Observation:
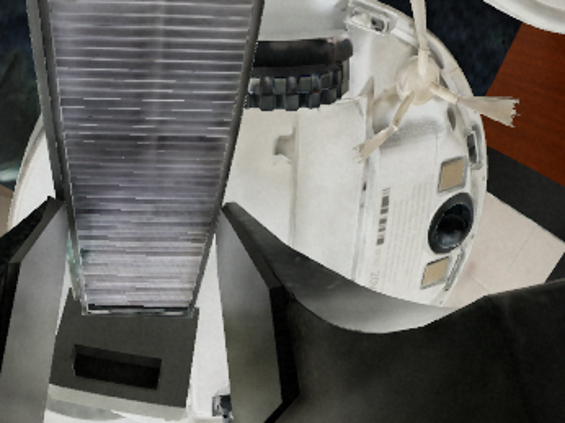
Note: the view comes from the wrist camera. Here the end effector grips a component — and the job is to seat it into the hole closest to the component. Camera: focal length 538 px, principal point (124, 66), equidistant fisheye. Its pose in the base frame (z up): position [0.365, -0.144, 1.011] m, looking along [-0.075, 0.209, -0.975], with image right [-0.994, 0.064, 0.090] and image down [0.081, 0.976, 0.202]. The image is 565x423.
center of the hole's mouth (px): (114, 366)
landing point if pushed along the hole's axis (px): (131, 372)
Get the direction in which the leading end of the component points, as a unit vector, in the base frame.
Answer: [0.01, 0.88, -0.48]
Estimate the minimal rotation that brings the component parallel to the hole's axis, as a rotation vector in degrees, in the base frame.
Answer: [-1, 0, 1]
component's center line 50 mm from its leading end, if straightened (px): (132, 238)
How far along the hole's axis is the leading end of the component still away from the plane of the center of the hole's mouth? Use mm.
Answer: Can't tell exactly at this size: probably 92 to 124 mm. A closer look would help.
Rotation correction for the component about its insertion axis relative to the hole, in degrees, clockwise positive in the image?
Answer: +8.6
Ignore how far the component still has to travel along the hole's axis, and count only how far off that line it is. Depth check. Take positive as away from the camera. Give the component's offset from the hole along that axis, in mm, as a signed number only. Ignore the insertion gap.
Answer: -3.9
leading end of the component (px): (132, 302)
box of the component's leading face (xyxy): [74, 284, 191, 319]
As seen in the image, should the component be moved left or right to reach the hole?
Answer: Left
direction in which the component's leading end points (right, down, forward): [0.00, 0.76, 0.65]
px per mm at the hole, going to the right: 1.9
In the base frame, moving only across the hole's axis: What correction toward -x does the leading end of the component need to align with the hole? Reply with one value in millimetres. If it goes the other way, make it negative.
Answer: -9.0
